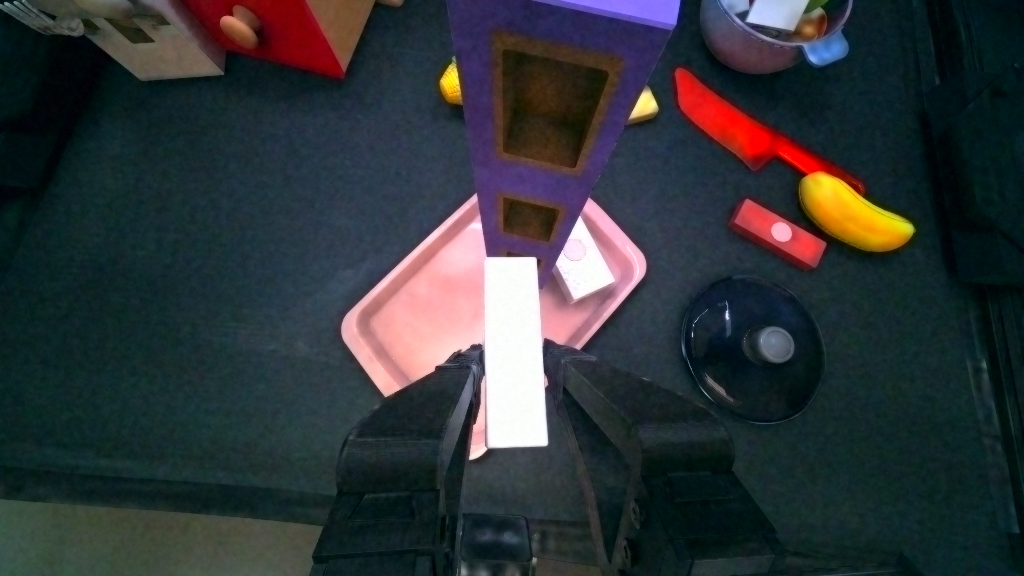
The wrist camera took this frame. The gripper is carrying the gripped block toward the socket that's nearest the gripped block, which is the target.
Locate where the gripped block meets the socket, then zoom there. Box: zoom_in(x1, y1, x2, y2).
zoom_in(320, 120, 740, 540)
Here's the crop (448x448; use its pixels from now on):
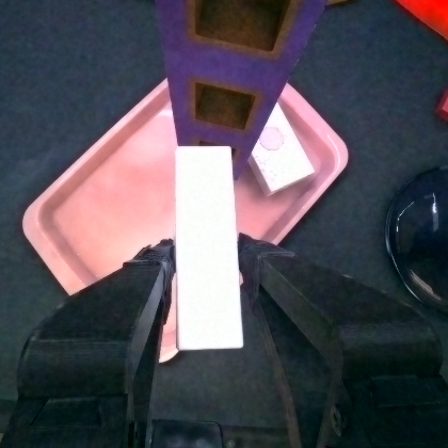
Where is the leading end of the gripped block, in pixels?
[201, 164]
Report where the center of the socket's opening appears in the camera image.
[222, 108]
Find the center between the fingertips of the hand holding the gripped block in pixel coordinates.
[203, 244]
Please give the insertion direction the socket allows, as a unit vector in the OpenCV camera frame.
[0.23, -0.95, 0.21]
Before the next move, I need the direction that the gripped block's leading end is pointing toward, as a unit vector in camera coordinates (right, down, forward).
[-0.03, -0.94, 0.35]
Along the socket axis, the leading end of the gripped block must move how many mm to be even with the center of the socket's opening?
27.4 mm
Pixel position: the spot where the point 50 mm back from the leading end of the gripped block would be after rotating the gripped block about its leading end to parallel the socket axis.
[171, 282]
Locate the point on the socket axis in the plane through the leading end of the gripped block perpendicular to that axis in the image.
[208, 166]
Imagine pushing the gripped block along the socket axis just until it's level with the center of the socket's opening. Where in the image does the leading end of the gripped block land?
[215, 105]
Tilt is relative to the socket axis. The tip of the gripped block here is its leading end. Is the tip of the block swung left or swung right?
It's swung left.
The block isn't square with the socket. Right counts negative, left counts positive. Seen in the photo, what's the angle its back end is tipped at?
-15°
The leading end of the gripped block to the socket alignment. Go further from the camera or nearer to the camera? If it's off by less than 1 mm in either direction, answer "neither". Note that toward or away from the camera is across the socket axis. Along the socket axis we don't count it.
further
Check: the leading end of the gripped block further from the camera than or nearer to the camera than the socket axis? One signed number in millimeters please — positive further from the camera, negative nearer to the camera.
-1.9
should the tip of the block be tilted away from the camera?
no
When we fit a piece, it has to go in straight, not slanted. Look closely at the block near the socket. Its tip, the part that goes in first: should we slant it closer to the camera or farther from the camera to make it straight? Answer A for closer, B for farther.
A
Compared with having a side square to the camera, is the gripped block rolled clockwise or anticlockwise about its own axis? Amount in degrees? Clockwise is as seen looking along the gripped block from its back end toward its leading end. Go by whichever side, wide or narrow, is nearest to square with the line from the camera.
clockwise, 3°
